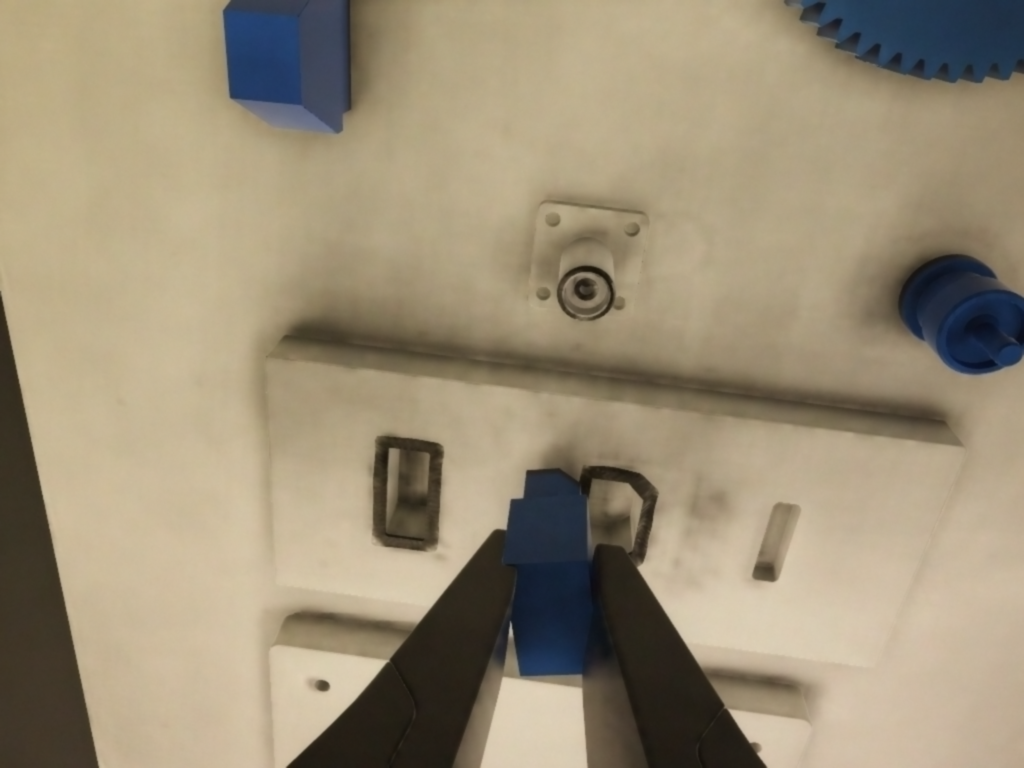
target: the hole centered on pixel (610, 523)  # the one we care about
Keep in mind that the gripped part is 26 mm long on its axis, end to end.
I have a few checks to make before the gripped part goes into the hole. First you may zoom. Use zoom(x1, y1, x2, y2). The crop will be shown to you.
zoom(440, 350, 750, 660)
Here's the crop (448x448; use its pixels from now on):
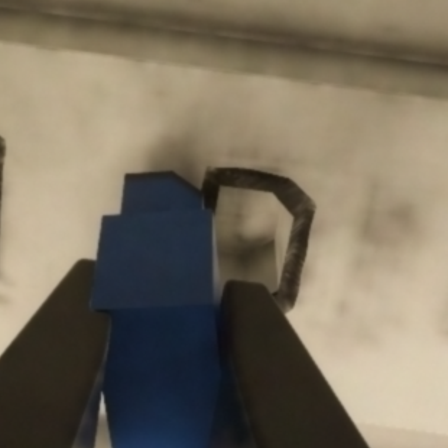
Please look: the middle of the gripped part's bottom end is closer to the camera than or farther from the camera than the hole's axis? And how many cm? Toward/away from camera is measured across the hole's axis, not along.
closer, 0.48 cm
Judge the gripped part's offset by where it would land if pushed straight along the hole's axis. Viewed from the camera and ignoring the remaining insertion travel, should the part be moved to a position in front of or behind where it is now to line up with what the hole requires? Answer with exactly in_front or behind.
behind
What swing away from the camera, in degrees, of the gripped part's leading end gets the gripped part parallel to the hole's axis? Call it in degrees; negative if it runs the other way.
0
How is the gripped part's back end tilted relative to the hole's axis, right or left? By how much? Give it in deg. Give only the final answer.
right, 1°
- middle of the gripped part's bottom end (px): [169, 233]
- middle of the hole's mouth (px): [246, 251]
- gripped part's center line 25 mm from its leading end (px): [162, 381]
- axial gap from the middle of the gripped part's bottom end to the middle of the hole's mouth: 0.34 cm
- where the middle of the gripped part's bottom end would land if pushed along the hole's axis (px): [170, 216]
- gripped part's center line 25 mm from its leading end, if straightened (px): [160, 382]
